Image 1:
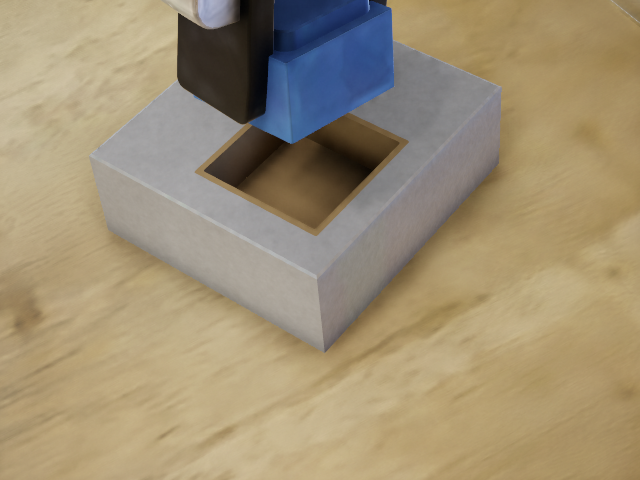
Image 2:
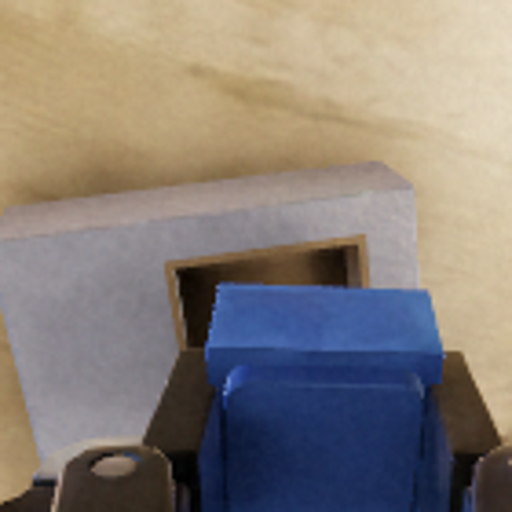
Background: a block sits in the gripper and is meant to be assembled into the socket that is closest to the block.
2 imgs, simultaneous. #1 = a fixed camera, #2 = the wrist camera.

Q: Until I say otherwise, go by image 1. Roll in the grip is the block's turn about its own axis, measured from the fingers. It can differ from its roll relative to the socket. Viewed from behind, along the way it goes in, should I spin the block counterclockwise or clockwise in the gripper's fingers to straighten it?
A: counterclockwise
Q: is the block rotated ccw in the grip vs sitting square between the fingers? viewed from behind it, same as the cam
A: no
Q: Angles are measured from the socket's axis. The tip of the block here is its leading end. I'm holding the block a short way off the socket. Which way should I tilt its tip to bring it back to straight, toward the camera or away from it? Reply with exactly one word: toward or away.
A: away
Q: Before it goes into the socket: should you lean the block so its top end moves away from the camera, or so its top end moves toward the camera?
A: toward
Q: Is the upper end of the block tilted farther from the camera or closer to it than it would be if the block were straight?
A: farther
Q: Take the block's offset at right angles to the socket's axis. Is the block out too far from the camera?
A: No
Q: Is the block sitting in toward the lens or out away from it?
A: in
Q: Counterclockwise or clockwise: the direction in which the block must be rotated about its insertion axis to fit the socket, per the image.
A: counterclockwise
